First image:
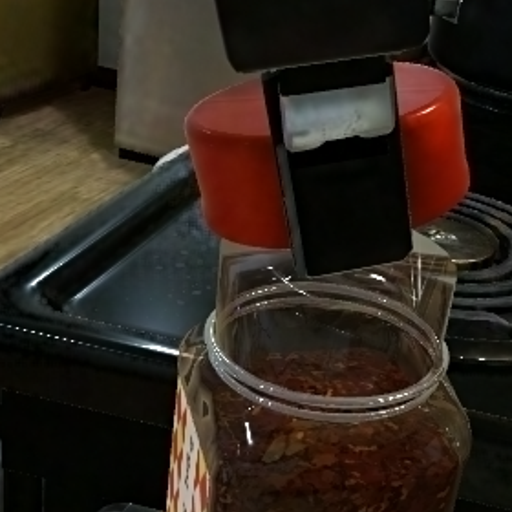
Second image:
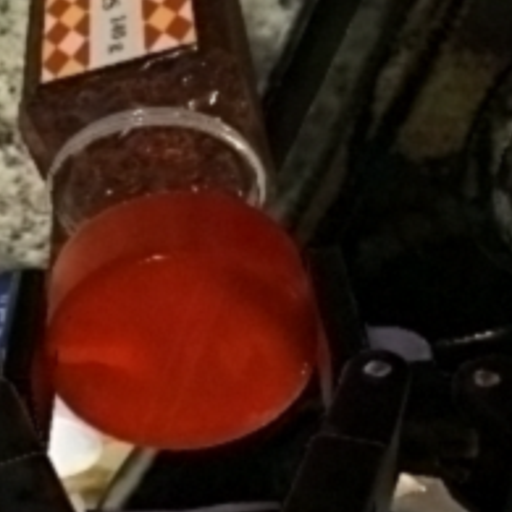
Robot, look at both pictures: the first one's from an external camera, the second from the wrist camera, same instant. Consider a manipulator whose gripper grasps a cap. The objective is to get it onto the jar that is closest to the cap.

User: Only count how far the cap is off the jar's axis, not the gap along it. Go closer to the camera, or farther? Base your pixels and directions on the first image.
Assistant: Closer.
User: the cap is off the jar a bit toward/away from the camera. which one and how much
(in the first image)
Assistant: away, 3 mm
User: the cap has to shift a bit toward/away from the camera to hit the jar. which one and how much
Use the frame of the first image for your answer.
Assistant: toward, 3 mm
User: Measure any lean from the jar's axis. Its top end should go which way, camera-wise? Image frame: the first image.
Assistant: Away from the camera.
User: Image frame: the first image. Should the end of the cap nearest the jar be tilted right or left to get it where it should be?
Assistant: left
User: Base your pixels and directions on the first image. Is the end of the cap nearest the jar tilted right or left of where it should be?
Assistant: right
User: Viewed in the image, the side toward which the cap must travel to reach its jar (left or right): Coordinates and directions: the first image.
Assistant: Right
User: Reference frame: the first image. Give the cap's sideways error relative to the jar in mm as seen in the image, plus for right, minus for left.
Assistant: -3 mm
